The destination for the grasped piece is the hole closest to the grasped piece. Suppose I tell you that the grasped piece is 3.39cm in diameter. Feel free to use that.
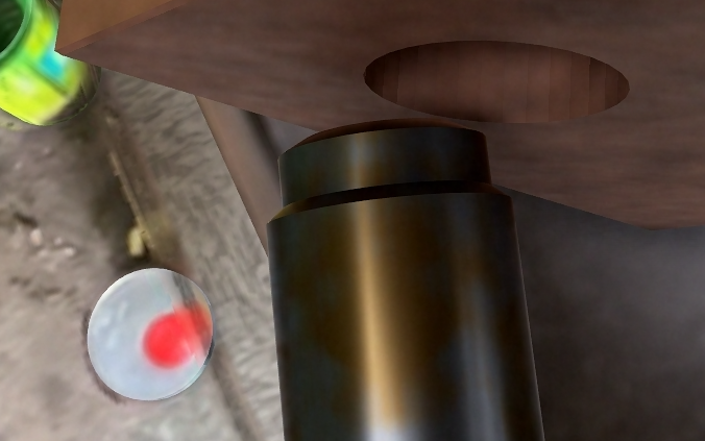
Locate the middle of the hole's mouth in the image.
(494, 86)
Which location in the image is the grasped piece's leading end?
(380, 135)
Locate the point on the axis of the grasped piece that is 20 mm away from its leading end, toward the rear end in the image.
(396, 279)
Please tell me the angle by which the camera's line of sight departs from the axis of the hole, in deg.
72
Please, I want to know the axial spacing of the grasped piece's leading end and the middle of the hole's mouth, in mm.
8.4
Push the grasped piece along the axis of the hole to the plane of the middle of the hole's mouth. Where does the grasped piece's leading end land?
(384, 78)
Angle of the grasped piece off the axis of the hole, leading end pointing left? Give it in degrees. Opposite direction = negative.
+11
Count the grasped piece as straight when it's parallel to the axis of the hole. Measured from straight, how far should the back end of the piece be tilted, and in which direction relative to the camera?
5°, toward the camera
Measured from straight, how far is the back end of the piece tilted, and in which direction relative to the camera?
5°, away from the camera
